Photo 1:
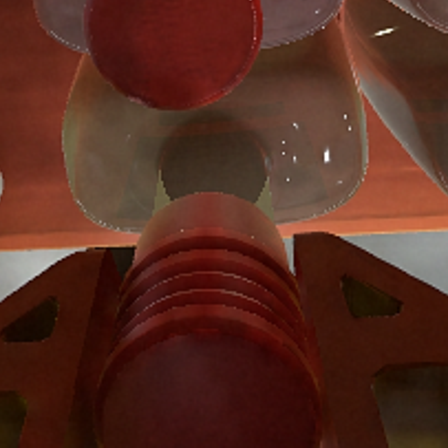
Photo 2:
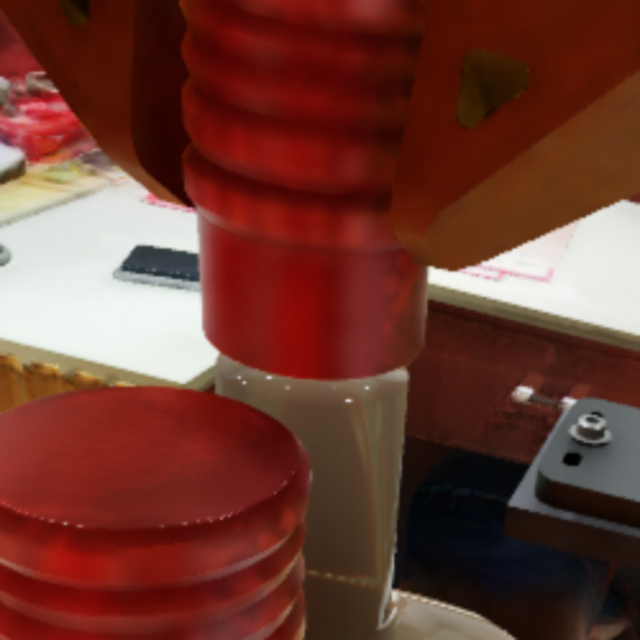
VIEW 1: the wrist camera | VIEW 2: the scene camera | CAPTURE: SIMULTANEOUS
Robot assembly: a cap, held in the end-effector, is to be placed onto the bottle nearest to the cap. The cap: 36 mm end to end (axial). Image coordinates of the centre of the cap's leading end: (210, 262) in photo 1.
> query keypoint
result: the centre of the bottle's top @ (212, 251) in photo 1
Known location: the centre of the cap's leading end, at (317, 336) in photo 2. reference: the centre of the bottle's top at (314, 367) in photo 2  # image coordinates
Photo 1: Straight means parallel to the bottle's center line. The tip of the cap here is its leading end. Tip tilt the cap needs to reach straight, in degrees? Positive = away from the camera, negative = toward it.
-2°

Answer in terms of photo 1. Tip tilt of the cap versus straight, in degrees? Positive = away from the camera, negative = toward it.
+2°

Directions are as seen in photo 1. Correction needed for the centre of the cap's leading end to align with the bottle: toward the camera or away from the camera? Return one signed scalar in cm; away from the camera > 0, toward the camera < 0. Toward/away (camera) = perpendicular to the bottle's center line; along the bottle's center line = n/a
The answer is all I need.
+0.02
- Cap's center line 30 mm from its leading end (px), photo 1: (208, 389)
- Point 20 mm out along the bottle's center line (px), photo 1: (211, 328)
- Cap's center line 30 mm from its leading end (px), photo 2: (321, 20)
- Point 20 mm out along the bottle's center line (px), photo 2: (321, 173)
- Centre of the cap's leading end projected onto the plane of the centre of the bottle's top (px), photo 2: (316, 368)
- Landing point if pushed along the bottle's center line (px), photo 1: (211, 250)

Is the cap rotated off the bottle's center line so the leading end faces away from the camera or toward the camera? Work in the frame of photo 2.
Away

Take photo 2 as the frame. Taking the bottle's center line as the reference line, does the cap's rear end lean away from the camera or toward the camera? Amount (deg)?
Toward, 2°
